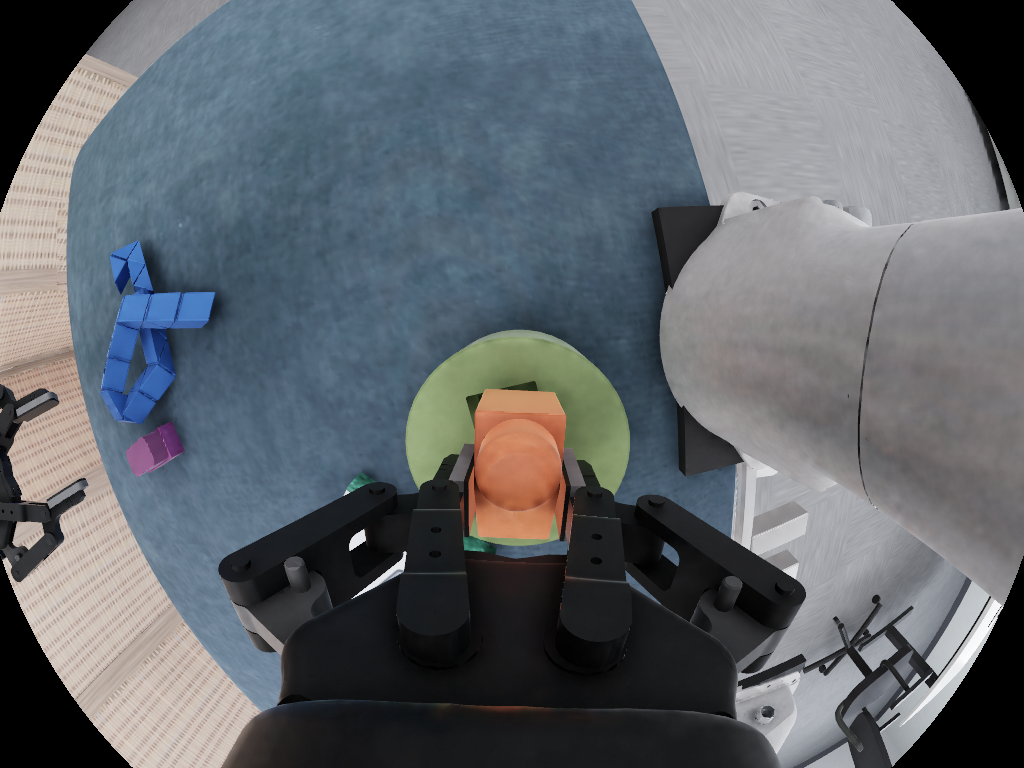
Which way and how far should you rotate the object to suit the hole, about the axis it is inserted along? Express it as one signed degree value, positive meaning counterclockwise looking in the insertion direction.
+16°
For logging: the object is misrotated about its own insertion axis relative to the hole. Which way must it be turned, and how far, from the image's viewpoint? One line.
counterclockwise 16 degrees
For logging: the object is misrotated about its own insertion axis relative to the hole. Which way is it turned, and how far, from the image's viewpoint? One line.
clockwise 16 degrees
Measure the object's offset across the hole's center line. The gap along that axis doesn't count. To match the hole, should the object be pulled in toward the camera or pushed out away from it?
Pushed out
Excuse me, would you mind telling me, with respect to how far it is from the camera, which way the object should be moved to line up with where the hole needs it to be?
Farther from the camera
